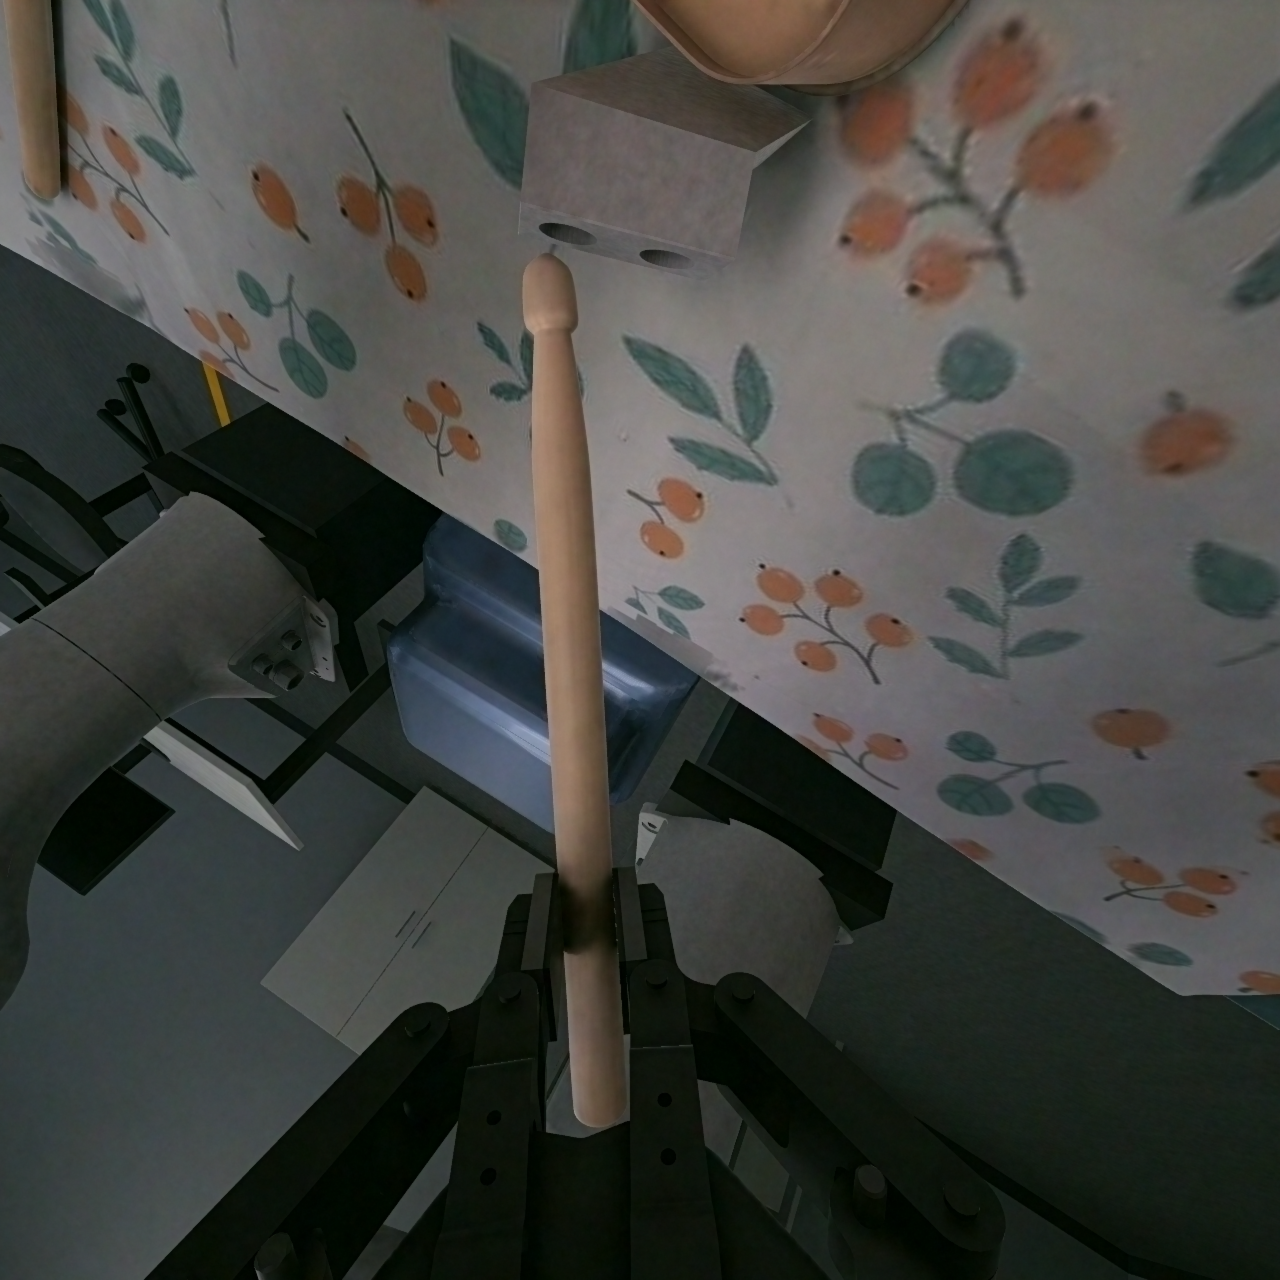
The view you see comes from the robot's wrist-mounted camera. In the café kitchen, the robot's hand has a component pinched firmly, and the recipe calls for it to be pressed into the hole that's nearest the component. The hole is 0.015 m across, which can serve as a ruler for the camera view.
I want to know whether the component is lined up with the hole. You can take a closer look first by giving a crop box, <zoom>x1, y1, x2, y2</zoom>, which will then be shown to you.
<zoom>410, 130, 760, 480</zoom>
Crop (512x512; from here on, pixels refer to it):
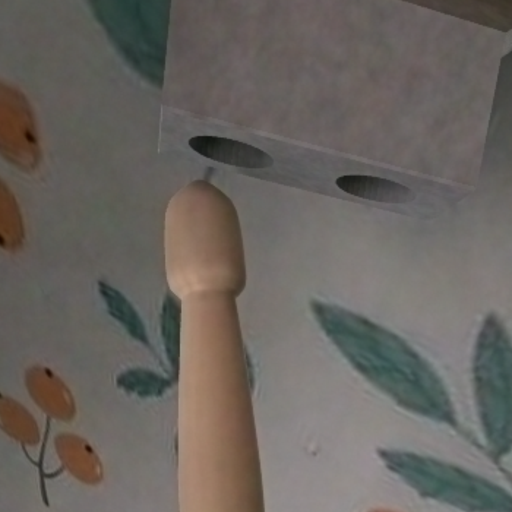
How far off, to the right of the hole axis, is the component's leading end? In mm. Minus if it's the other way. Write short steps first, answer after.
Leading end at (199, 183), hole at (231, 152)
Gap along the axis ≈ 5.6 mm
Pushed straight in, it lands at (203, 146)
Its miss has a component of 28.2 px left
Scale that way ≈ 5.93 px/mm
Offset = 28.2 / 5.93 = 4.8 mm
Answer: -4.8
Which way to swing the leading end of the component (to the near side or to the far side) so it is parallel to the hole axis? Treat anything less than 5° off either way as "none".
near side
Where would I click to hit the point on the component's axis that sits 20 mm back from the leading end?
(207, 302)
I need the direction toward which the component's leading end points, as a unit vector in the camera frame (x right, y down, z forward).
[-0.05, -0.99, -0.11]
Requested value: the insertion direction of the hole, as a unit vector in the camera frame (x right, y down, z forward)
[0.17, -0.94, -0.30]
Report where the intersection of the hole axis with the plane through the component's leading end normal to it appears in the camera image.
(227, 188)
